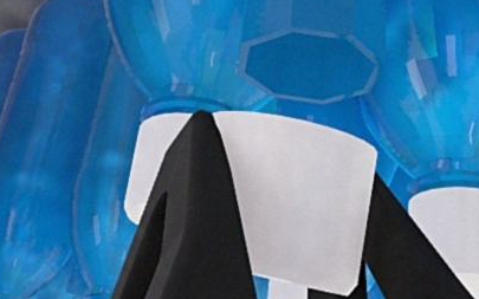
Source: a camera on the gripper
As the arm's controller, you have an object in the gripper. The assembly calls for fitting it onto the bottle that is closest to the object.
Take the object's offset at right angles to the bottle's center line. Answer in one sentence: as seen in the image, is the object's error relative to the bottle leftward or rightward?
Its error is leftward.
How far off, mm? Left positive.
2 mm
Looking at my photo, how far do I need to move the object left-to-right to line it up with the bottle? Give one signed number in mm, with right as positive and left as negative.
+2 mm
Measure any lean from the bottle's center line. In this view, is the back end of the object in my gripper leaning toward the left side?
Yes
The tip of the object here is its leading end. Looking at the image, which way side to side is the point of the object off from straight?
Right
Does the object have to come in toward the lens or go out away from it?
in
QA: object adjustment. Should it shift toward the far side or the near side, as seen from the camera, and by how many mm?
Near side, 13 mm
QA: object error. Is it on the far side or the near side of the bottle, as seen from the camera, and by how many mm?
Far side, 13 mm
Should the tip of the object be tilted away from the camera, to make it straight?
Yes
